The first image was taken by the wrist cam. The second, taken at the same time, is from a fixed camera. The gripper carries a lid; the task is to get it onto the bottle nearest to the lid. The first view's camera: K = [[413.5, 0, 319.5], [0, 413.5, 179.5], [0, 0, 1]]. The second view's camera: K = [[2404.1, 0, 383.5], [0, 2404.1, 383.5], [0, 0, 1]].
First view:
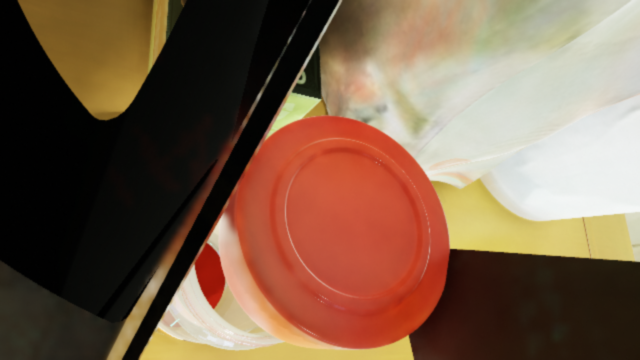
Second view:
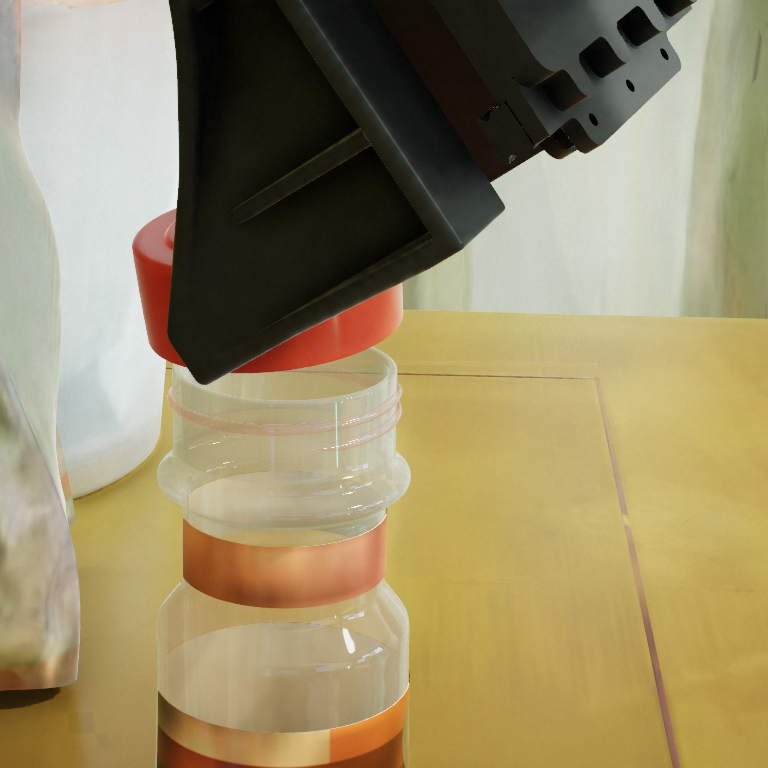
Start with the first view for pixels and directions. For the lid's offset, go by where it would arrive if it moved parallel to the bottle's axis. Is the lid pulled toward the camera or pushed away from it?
pushed

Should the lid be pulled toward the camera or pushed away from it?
pulled

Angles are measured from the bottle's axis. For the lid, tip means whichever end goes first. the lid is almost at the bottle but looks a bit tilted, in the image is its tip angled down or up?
its tip is angled down.
